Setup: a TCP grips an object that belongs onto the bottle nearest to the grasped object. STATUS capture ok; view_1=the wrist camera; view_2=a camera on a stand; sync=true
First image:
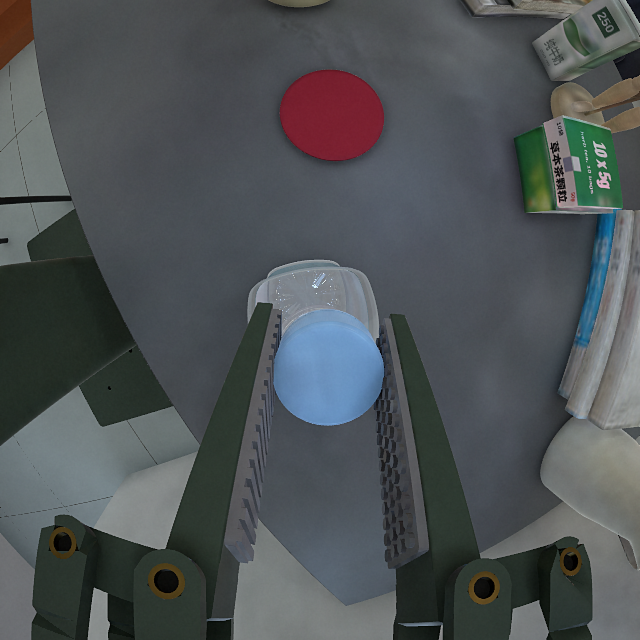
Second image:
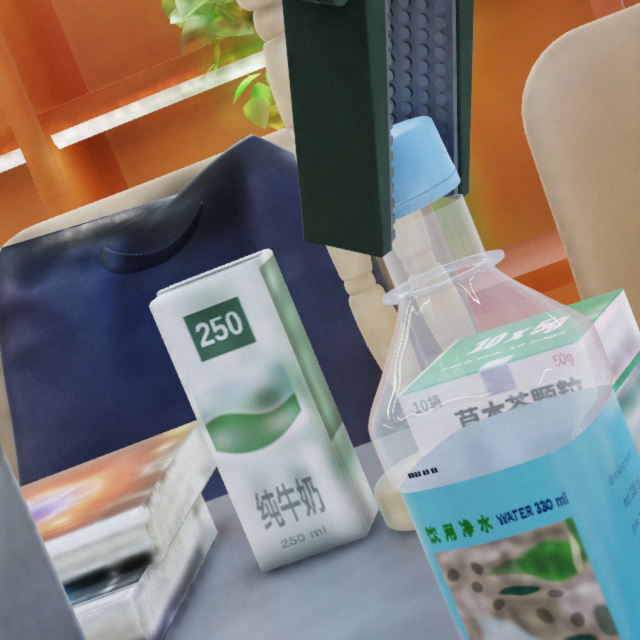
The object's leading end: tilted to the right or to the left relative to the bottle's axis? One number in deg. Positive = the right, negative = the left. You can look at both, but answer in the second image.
3

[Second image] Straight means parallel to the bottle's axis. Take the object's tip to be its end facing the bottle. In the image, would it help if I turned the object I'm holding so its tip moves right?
No

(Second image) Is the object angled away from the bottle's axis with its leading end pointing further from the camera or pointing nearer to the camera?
further

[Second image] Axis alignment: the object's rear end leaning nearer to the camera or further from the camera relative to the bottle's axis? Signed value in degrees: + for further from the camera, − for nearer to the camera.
-3

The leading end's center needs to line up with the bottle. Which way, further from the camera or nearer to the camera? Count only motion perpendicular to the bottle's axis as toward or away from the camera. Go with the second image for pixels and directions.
nearer

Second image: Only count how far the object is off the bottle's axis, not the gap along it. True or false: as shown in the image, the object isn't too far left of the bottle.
False

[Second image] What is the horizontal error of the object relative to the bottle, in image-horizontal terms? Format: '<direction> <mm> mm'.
left 2.2 mm
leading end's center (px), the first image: [326, 356]
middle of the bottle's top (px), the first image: [318, 348]
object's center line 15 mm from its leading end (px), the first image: [328, 373]
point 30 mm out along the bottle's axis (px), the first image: [325, 378]
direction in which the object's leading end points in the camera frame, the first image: [-0.01, -0.20, 0.98]
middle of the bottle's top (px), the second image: [441, 274]
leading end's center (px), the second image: [405, 206]
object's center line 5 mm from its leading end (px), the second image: [397, 188]
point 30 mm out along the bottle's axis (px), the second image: [398, 166]
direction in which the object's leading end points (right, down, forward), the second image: [0.42, 0.89, 0.18]
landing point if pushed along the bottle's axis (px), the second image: [433, 275]
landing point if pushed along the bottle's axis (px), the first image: [322, 340]
